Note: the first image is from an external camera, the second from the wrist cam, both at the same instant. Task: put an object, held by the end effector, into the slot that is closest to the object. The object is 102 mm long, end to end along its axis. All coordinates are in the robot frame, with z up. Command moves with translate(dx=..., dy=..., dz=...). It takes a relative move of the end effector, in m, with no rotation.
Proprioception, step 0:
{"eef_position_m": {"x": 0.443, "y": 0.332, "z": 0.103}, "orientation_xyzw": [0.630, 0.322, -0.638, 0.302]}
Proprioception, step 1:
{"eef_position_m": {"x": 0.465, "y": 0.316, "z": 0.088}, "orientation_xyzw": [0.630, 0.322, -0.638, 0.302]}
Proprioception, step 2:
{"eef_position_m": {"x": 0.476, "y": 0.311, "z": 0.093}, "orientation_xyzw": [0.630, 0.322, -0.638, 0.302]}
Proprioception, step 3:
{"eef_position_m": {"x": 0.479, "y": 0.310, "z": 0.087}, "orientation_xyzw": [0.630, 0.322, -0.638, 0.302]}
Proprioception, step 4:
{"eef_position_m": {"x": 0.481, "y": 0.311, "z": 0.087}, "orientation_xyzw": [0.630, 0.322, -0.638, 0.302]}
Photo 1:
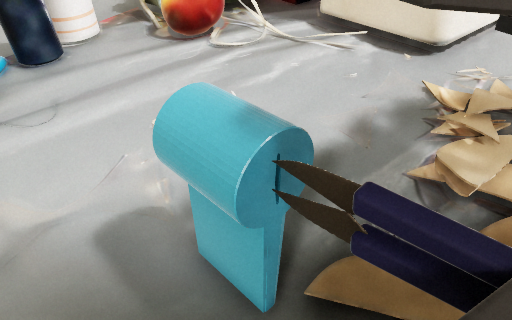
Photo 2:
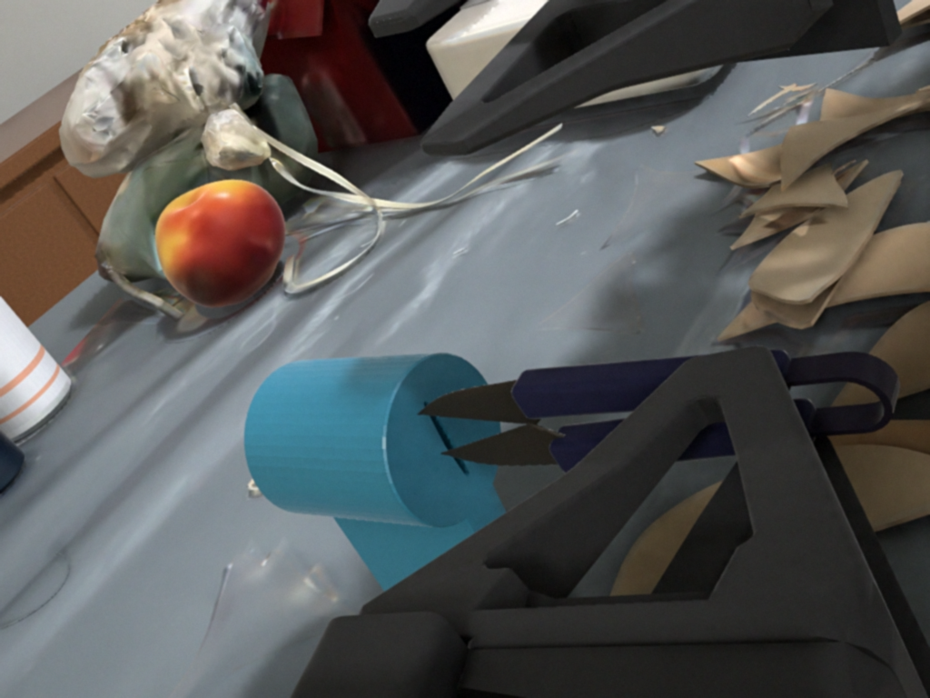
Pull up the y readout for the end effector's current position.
0.311
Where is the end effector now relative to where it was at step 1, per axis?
{"x": 0.016, "y": -0.005, "z": -0.001}
